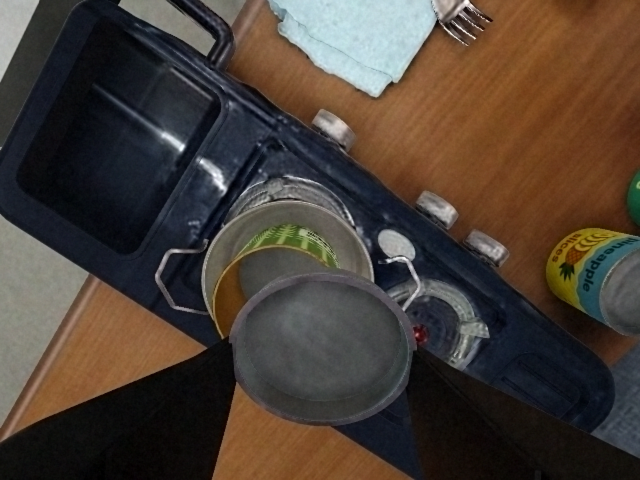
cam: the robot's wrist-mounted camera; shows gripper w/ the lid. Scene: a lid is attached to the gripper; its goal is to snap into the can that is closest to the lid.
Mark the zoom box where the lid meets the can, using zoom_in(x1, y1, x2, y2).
zoom_in(140, 100, 480, 440)
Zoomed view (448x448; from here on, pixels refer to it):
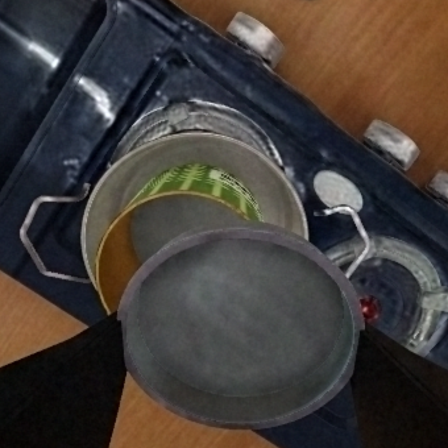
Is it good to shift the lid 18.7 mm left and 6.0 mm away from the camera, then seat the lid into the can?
No. Tilt the lid's tail end 8° towards the camera, pivoting on its leading end. Then make that move, and push it straight in.
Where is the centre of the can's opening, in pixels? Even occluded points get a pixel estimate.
(184,277)
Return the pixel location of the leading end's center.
(239,313)
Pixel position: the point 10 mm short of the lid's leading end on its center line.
(239,338)
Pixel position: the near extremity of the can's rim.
(195,194)
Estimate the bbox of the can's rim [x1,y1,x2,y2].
[98, 193, 269, 353]
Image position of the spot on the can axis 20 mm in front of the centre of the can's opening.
(176,305)
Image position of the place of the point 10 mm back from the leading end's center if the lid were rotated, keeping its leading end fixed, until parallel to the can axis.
(240,333)
